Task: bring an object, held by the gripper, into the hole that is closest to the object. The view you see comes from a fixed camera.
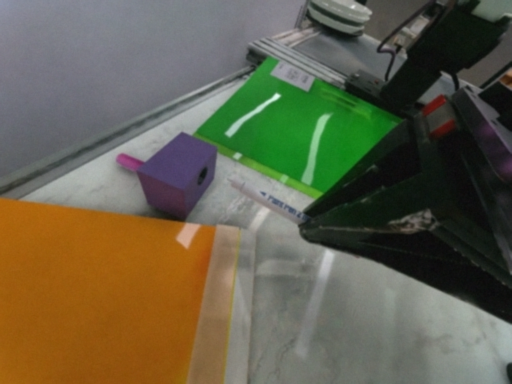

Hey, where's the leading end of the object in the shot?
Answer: (227, 177)
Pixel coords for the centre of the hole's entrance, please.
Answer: (202, 176)
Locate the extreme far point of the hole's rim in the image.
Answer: (205, 176)
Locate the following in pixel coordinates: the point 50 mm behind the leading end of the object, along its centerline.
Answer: (287, 211)
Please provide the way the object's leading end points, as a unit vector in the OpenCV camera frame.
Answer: [-0.87, -0.48, 0.06]
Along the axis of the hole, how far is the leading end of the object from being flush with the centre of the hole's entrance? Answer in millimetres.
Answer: 18.8 mm
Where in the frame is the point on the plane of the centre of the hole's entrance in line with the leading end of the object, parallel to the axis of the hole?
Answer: (203, 167)
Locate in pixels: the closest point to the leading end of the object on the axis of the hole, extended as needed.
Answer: (225, 185)
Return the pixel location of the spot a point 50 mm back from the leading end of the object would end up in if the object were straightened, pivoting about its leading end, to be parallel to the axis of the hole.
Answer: (290, 204)
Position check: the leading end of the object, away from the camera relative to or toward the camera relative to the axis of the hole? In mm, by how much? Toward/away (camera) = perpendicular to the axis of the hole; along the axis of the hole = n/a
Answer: Can't tell exactly from this view: somewhere between 11.0 mm toward and 0.0 mm. A closer look or another angle would help.
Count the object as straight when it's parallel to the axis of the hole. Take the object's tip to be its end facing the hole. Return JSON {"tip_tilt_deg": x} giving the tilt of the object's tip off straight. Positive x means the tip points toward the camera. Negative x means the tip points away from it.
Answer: {"tip_tilt_deg": -4}
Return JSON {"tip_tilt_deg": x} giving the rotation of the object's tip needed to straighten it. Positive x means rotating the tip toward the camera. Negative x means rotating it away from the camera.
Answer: {"tip_tilt_deg": 4}
